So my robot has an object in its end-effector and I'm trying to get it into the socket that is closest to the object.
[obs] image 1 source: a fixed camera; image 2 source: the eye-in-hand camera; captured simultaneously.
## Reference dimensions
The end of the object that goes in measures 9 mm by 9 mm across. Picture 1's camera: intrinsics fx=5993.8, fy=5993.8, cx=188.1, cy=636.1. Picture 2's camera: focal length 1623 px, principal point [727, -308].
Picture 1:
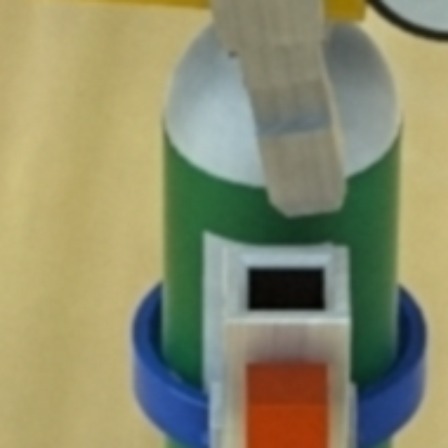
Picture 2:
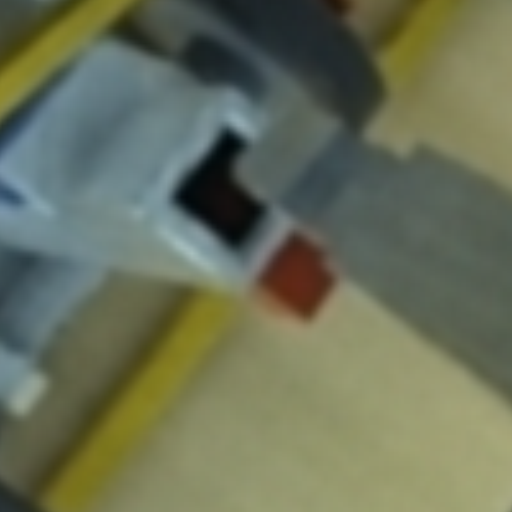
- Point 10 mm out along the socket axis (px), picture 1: [287, 215]
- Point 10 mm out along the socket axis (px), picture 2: [272, 190]
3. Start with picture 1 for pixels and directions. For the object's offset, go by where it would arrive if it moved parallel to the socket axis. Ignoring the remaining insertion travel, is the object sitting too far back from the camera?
Yes.
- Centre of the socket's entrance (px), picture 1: [286, 282]
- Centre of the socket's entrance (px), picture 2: [235, 188]
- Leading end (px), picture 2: [280, 152]
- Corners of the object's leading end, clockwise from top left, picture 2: [280, 100], [330, 143], [280, 204], [228, 161]
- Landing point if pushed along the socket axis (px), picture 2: [239, 151]
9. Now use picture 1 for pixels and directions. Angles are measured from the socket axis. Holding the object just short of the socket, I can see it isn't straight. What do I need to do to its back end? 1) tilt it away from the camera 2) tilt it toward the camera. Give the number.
1
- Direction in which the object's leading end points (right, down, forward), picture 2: [-0.60, -0.01, 0.80]
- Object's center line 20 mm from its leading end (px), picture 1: [285, 75]
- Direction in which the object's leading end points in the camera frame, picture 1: [0.17, 0.64, 0.75]
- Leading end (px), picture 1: [312, 196]
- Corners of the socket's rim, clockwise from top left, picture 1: [243, 256], [328, 256], [330, 308], [243, 308]
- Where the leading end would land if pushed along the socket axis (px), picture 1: [310, 272]
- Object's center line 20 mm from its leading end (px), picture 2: [365, 207]
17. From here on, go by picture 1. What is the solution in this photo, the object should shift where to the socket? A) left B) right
A
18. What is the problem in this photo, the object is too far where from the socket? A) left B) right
B
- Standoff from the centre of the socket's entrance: 11.3 mm
